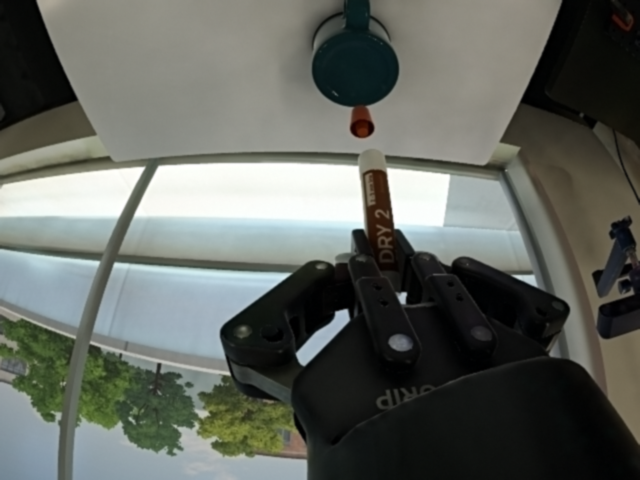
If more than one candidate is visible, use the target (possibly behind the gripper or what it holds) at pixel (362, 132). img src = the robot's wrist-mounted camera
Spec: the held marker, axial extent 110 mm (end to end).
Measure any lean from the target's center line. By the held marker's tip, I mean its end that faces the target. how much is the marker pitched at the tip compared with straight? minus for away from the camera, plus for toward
+8°
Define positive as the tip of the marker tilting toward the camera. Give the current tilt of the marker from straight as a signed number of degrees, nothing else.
8
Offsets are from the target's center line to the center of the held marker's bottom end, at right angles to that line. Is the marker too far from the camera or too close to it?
Too close to the camera, by 3.7 mm.
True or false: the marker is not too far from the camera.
True
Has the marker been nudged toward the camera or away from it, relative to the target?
Toward it
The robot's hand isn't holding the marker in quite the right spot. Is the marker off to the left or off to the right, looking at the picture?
It's off to the right.
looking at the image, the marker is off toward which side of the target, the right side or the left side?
the right side
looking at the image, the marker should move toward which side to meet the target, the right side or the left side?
the left side
